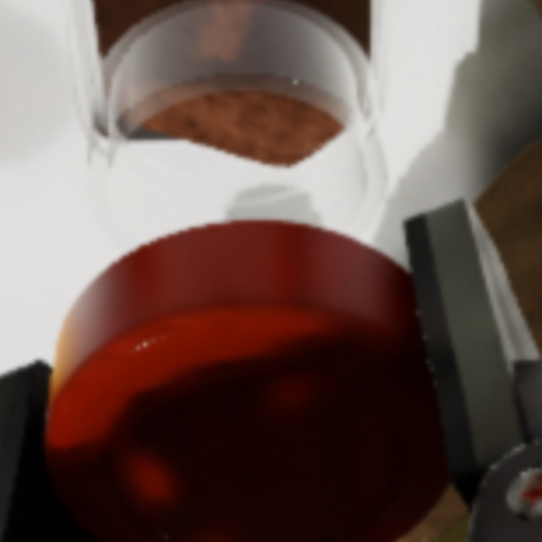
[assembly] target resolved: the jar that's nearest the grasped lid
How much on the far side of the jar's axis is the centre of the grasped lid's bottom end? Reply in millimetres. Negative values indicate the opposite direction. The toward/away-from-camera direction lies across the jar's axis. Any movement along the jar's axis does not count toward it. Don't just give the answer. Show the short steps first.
Leading end at (254, 373), jar at (239, 190)
Gap along the axis ≈ 28.6 mm
Pushed straight on, it lands at (242, 189)
Its miss has a component of 0.7 px nearer to the camera
Scale that way ≈ 5.51 px/mm
Offset = 0.7 / 5.51 = 0.1 mm
So: -0.1

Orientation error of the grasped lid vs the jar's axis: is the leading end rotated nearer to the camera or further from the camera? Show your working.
If it were straight, the grasped lid would be seen about 54° from end-on
It's seen about 45° from end-on
Its rear end leans 54 - 45 = 9° nearer to the camera, so its leading end points further from the camera
So: further

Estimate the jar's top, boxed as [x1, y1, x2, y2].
[87, 74, 388, 286]

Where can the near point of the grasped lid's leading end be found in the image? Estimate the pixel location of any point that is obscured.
(245, 217)

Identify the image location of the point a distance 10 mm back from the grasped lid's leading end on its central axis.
(256, 439)

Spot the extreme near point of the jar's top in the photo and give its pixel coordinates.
(231, 73)

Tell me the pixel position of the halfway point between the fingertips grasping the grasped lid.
(256, 335)

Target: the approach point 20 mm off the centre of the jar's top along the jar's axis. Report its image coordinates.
(246, 314)

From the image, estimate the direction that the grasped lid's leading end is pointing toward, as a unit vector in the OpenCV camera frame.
[-0.06, -0.67, 0.74]

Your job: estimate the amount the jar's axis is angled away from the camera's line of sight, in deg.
46°

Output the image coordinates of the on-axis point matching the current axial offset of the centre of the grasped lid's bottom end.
(250, 374)
